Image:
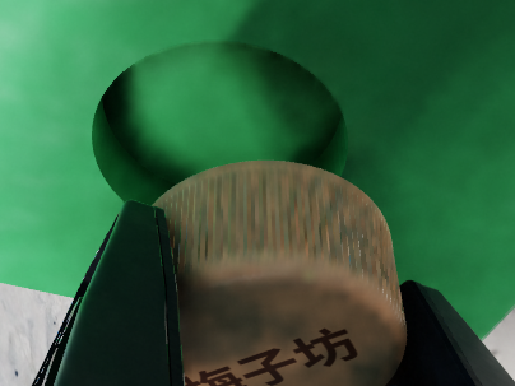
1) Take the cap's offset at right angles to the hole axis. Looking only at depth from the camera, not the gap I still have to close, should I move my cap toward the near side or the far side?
Toward the near side.
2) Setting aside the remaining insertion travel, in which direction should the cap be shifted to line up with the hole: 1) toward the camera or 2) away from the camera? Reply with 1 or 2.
1
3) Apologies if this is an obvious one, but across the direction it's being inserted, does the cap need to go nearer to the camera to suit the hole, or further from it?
nearer
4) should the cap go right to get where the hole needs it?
no
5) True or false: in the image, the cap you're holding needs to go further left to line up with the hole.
True
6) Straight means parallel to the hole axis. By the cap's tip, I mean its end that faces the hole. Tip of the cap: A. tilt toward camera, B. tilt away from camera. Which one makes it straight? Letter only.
A
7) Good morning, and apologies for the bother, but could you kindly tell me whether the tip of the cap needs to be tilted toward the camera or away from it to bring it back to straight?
Toward
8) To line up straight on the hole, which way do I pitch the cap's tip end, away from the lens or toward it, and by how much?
Toward the lens, 2°
